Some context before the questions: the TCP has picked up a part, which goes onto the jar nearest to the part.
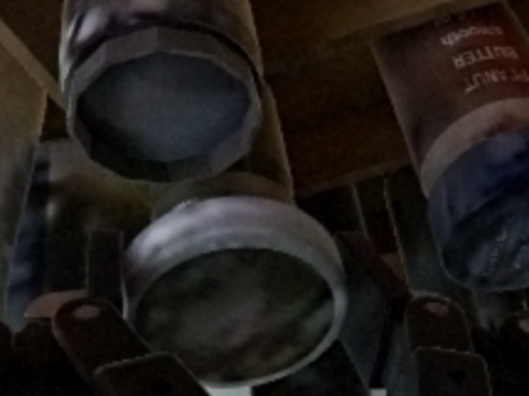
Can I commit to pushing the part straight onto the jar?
Not yet. Tilt the part's tail end 11° to the far side, pivoting on its leading end. Shift the part 12.5 mm left and 18.5 mm to the near side. Then slide it straight on.
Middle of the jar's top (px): (164,123)
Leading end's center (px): (229,284)
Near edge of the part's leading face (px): (224,194)
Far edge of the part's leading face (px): (231,354)
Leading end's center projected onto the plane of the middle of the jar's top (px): (217,168)
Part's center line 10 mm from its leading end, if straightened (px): (232,320)
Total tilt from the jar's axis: 11°
